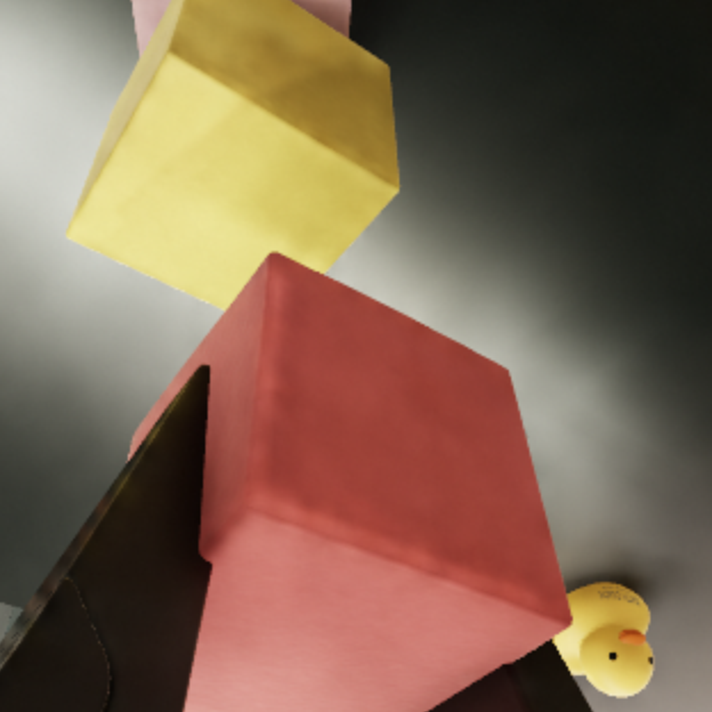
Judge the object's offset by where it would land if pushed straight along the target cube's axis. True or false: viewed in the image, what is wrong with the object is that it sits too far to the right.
True
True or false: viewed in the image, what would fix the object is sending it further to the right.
False
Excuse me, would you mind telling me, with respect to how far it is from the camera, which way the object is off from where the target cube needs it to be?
Too far from the camera
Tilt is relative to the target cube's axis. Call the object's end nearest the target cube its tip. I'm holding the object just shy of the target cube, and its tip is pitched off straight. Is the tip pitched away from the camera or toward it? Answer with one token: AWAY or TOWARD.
AWAY
